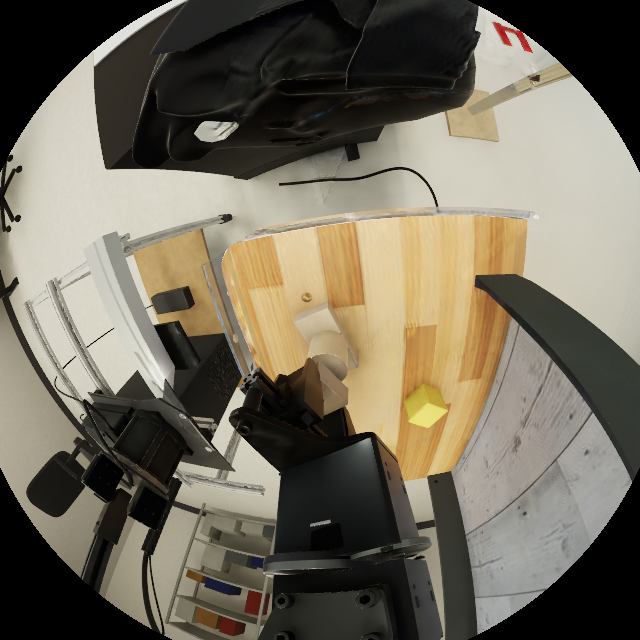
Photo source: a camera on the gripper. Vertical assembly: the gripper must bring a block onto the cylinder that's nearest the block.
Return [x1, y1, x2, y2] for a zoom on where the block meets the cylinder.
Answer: [270, 340, 370, 440]
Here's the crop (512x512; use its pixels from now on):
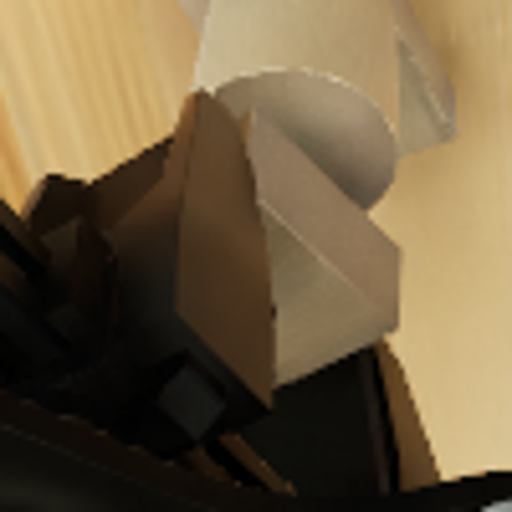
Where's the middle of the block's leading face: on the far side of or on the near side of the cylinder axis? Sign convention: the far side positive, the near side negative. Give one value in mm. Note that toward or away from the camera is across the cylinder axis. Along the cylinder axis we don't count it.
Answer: 4
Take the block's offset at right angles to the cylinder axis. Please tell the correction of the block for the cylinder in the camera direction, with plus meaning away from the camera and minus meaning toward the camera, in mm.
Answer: -4 mm
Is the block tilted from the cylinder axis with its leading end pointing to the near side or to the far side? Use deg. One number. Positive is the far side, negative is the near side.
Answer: 0
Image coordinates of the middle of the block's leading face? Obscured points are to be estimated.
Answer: [241, 231]
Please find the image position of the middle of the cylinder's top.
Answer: [289, 157]
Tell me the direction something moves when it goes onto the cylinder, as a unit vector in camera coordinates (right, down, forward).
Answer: [0.08, -0.47, 0.88]
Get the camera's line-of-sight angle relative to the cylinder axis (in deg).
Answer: 40
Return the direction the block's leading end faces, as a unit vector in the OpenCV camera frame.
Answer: [0.11, -0.47, 0.88]
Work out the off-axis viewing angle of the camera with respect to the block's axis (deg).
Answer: 44
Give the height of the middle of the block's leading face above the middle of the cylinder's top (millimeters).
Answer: 11
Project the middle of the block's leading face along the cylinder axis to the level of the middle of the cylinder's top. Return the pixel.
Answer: [248, 176]
